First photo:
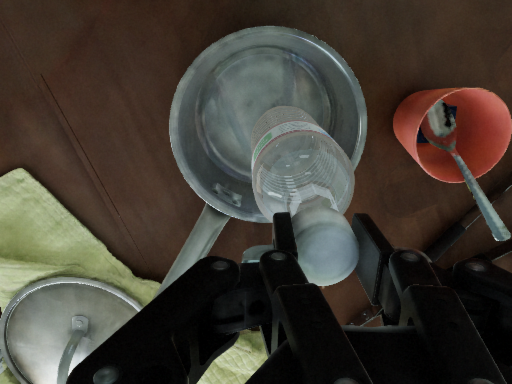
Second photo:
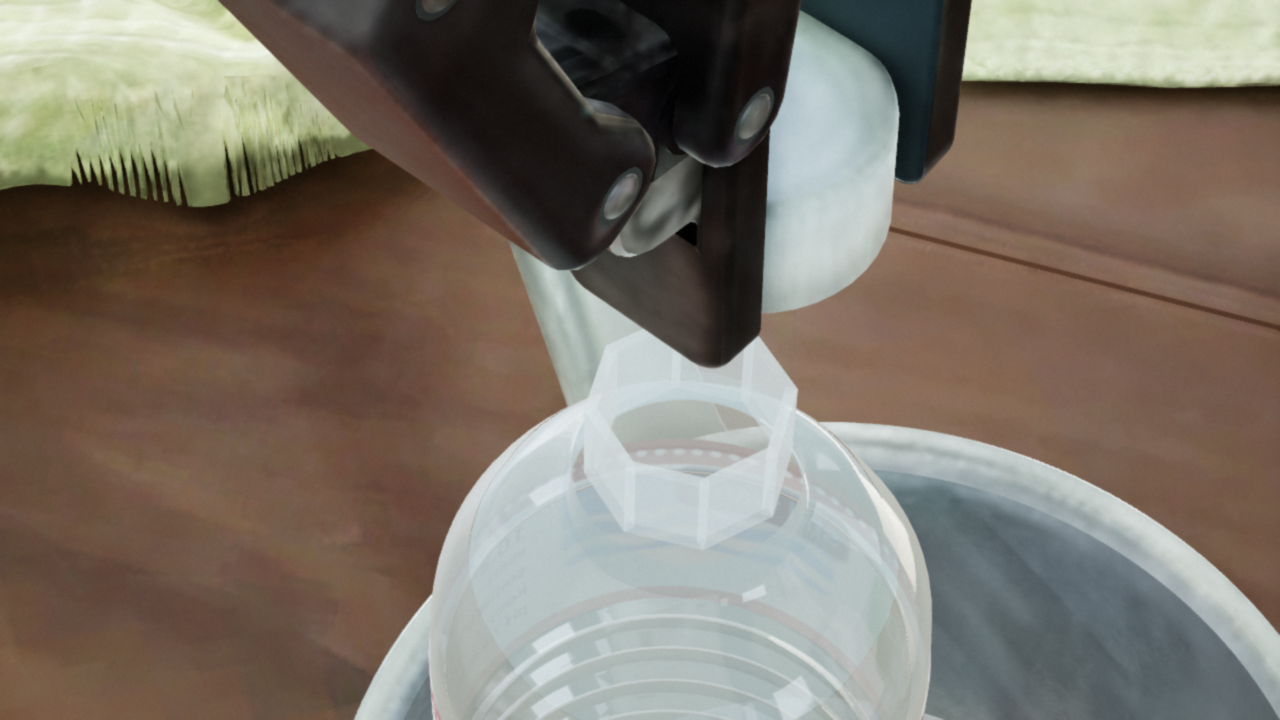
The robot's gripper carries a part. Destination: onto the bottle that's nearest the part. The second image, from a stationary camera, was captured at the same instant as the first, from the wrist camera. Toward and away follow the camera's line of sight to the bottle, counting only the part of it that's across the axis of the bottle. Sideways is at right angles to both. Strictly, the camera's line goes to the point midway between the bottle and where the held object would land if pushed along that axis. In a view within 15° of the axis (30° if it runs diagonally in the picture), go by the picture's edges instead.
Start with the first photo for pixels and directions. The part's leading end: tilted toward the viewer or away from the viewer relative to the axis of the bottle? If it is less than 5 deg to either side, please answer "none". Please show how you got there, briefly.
If it were straight, the part would be seen about 28° from end-on
It's seen about 28° from end-on
Its tail end leans 28 - 28 = 0°
So: none
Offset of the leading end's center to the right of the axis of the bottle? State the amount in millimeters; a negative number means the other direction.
-3.5
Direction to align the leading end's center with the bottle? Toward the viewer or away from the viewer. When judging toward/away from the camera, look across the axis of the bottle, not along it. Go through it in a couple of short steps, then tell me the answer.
The first photo: leading end at (316, 237), bottle at (315, 213)
The second photo: leading end at (751, 203), bottle at (690, 399)
Let g be the gap along the axis, d the offset away from the first photo's camera, and s the offset to the right in the first photo
s ≈ -3.5 mm
In the first photo it looks 9.6 mm out along the axis: 0.42 g + 0.91 d + 0.02 s = 9.6
In the second photo it looks 21.1 mm out along the axis: 0.58 g + 0.2 d - 0.79 s = 21.1
Solving: g = 33.2 mm, d = -4.7 mm
So: away
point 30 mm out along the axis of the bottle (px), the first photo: (326, 239)
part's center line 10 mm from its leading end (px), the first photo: (320, 248)
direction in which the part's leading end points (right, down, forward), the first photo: [-0.02, -0.34, 0.94]
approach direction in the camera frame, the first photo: [-0.02, -0.34, 0.94]
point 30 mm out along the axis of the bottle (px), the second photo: (698, 237)
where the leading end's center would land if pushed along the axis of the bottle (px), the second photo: (739, 385)
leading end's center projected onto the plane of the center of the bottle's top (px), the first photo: (306, 208)
